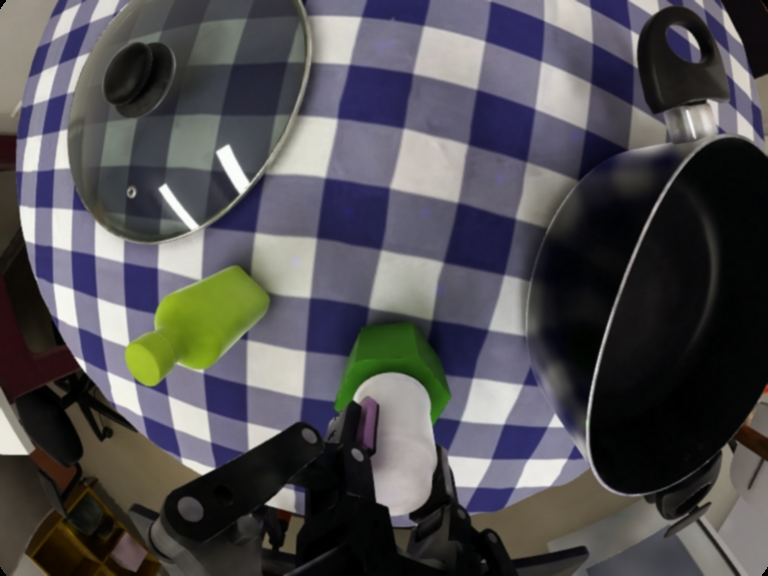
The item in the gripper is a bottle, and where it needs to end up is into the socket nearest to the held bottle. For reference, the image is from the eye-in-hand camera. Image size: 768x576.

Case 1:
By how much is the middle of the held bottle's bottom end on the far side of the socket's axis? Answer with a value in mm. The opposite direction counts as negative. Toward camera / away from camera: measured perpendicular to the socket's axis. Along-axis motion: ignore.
-2.1
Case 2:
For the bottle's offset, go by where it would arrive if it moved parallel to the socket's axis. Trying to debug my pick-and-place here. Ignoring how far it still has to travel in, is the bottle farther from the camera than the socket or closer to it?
Closer
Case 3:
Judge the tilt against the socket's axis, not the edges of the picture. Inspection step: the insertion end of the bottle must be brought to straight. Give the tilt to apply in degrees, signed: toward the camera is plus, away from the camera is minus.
4°
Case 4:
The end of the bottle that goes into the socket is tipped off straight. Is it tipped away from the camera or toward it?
away
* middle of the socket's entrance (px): (392, 403)
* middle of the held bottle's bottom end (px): (391, 406)
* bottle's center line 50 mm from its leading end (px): (392, 463)
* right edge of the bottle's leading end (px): (430, 405)
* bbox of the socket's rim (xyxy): [353, 371, 430, 432]
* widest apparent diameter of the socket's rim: 77 px
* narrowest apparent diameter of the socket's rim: 62 px
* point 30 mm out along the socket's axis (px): (392, 436)
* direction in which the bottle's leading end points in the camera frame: [0.01, -0.18, 0.98]
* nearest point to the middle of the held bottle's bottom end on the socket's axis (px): (392, 409)
